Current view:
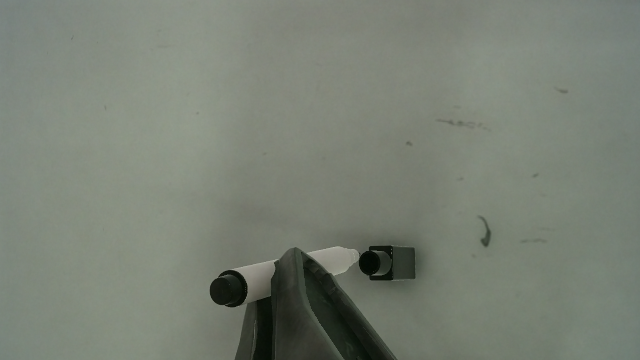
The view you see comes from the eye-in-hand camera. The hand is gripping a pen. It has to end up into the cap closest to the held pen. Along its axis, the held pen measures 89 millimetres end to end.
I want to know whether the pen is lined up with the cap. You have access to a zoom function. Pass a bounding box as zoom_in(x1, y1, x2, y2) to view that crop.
zoom_in(310, 190, 410, 290)
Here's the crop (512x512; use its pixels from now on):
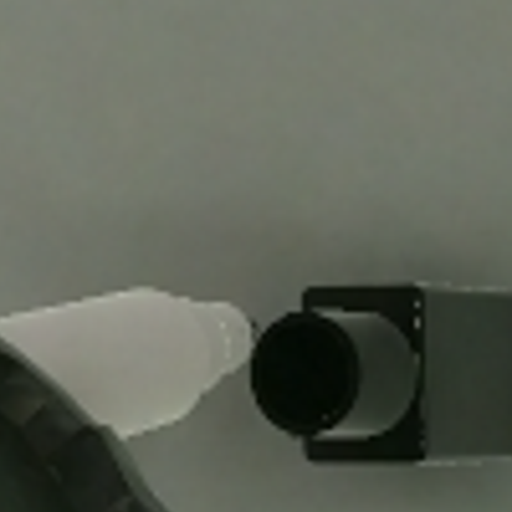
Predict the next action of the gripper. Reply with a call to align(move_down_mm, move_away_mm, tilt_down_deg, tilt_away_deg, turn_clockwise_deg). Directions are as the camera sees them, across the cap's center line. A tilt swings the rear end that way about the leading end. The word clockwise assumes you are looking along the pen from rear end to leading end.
align(3.1, -0.1, -6, 5, 0)
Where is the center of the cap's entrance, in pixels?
[303, 373]
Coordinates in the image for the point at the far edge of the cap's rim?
[258, 372]
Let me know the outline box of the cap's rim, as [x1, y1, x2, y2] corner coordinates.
[259, 323, 348, 424]
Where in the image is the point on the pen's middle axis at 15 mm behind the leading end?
[166, 351]
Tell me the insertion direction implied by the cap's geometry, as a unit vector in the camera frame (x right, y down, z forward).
[0.51, 0.12, 0.85]
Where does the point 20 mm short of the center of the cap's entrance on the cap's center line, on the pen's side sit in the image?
[175, 372]
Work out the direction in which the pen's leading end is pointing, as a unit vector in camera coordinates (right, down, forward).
[0.43, 0.01, 0.90]
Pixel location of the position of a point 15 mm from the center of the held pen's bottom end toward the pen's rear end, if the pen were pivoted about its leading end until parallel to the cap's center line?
[147, 326]
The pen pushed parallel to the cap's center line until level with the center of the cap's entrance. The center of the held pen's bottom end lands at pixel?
[302, 331]
